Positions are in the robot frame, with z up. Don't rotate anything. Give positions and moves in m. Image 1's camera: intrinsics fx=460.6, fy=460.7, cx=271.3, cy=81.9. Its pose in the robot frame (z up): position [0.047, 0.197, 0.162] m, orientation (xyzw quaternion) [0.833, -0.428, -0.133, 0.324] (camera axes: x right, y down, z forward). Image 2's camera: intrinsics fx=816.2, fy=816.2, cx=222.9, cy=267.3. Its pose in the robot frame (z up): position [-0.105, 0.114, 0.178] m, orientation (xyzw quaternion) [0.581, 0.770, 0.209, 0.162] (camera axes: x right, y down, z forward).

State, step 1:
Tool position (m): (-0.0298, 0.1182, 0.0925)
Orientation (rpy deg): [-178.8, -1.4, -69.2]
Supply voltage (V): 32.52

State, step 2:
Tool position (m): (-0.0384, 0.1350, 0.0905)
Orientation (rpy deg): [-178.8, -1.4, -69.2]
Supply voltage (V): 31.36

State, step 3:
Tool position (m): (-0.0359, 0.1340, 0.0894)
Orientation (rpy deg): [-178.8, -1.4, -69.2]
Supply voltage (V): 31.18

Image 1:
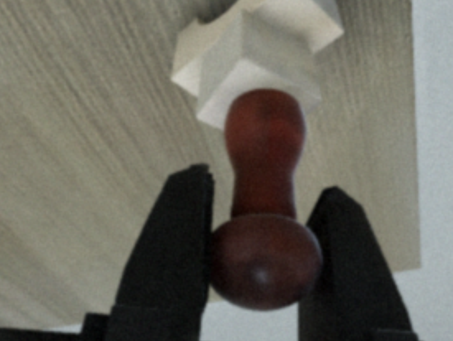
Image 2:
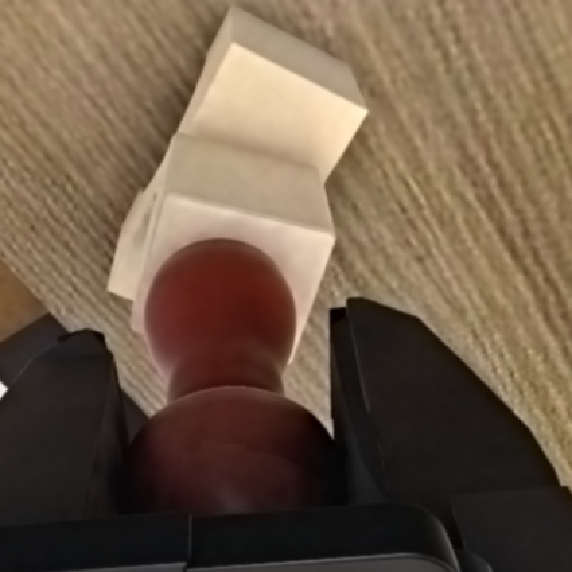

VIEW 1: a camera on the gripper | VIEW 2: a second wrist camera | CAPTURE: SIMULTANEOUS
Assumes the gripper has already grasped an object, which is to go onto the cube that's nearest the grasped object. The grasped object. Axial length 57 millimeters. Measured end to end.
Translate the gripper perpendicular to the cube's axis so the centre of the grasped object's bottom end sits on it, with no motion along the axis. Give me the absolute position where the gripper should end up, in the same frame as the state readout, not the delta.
(-0.0374, 0.1358, 0.0894)

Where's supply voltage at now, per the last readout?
31.18 V

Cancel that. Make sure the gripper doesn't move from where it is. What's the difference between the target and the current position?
(0.0000, 0.0000, 0.0000)

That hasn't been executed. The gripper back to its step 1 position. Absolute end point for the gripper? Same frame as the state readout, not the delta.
(-0.0298, 0.1182, 0.0925)
